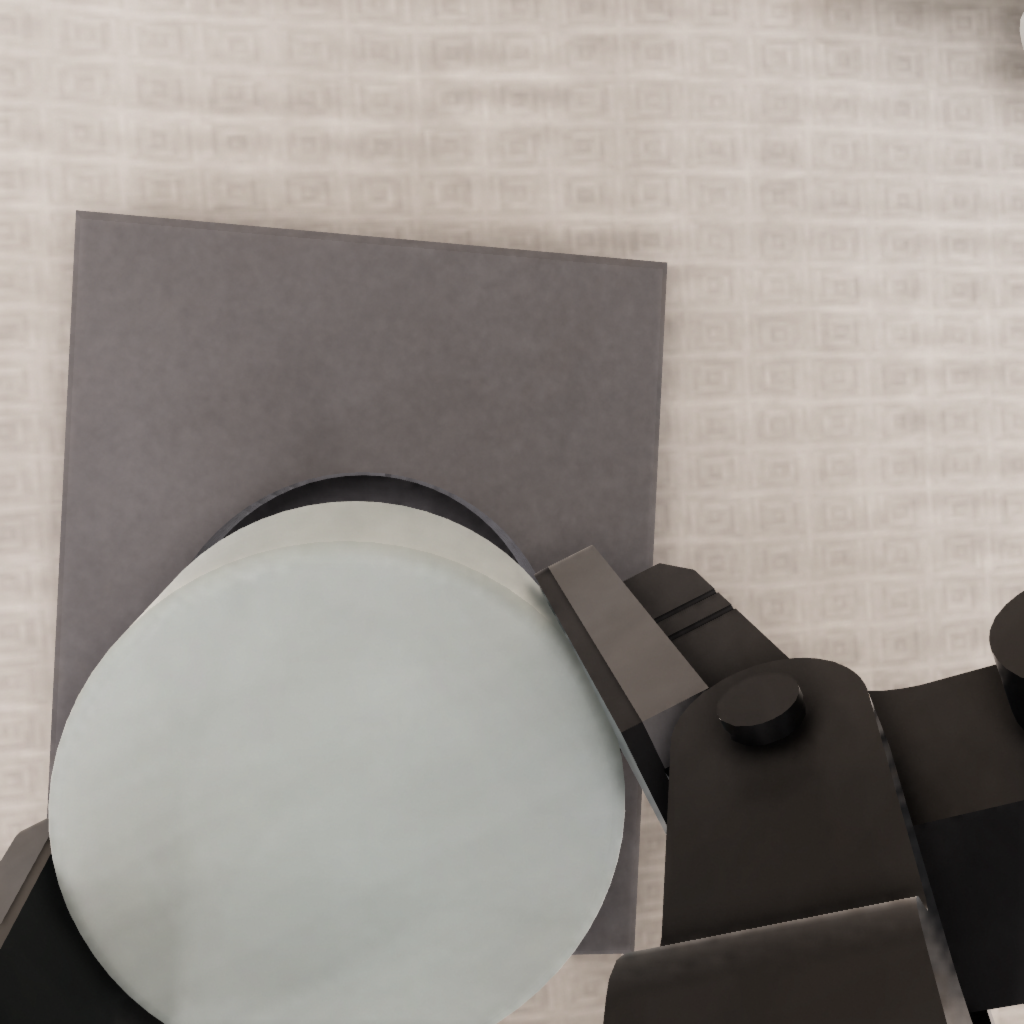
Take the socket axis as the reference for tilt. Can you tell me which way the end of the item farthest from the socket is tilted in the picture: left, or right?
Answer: Left
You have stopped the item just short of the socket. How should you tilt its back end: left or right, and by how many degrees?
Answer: Right, 2°
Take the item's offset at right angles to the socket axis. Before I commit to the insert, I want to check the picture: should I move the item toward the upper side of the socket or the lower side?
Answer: Move it toward the upper side in the picture.
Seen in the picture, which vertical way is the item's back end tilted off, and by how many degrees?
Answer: Down, 10°
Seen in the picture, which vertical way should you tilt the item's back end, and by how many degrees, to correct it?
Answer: Up, 10°
